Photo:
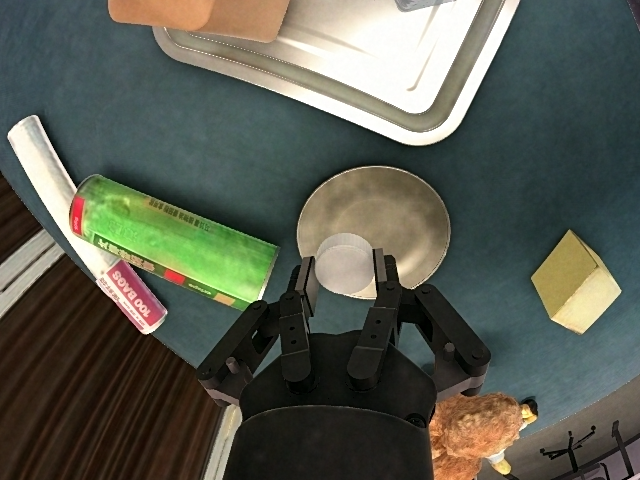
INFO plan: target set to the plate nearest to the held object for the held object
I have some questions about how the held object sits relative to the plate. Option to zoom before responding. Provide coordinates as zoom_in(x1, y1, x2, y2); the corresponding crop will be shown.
zoom_in(150, 0, 520, 370)
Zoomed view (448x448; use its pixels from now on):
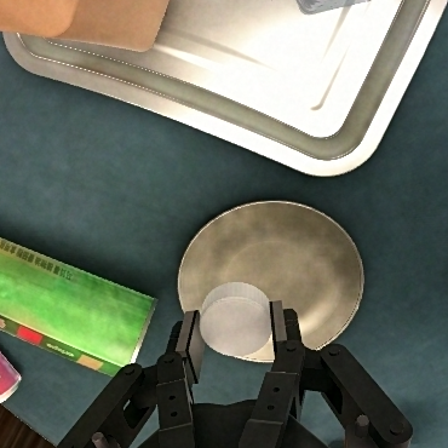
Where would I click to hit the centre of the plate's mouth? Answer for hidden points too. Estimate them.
(271, 291)
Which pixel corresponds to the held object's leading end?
(236, 312)
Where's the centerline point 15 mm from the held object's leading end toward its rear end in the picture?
(235, 327)
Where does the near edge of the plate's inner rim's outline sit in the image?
(270, 204)
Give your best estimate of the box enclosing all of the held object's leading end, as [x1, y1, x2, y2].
[202, 281, 272, 340]
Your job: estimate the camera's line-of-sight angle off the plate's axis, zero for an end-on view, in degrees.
32°
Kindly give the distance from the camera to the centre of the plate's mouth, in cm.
27.3 cm
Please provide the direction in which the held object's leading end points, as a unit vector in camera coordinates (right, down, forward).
[0.11, -0.50, 0.86]
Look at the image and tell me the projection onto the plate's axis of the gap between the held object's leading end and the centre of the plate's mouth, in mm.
51.4 mm
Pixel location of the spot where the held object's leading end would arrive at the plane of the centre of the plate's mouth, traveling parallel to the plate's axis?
(239, 269)
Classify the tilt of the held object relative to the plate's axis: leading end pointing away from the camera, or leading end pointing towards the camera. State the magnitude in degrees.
Away, 1°
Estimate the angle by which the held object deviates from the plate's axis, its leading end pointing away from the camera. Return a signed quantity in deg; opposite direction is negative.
1
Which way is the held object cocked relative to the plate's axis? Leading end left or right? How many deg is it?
Right, 1°
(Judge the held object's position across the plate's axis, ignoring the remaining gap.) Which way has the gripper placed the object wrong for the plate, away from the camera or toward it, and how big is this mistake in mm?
Toward the camera, 18.6 mm.
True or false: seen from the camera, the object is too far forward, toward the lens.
True
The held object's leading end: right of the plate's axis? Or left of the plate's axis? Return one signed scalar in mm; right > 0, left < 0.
-22.0
